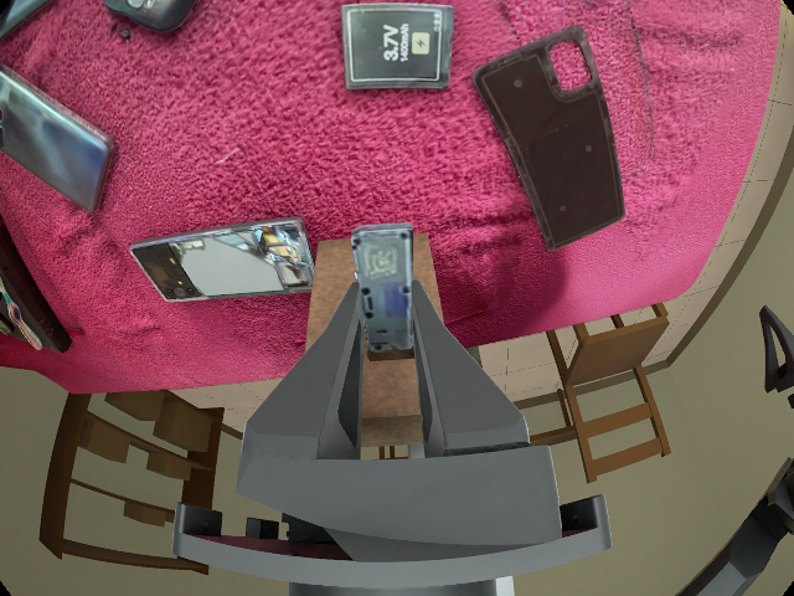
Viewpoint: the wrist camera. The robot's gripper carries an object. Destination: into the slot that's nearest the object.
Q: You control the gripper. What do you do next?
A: Swing the object's rear end 9° closer to the camera, pivoting on its leading end. Move the object 7 mm farther from the camera. Then guide it straight in.
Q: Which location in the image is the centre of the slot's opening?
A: [392, 352]
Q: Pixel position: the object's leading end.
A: [390, 348]
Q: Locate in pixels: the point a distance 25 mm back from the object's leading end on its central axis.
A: [387, 311]
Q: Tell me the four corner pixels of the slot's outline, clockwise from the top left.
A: [366, 347], [416, 343], [418, 358], [366, 361]
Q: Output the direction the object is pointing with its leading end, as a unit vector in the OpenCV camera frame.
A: [0.04, 0.74, 0.67]
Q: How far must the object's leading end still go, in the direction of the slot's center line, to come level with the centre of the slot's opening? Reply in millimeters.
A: 16 mm
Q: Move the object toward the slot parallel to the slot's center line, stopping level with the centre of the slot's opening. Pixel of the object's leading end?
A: [391, 364]
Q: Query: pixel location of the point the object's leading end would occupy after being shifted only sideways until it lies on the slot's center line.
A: [390, 336]
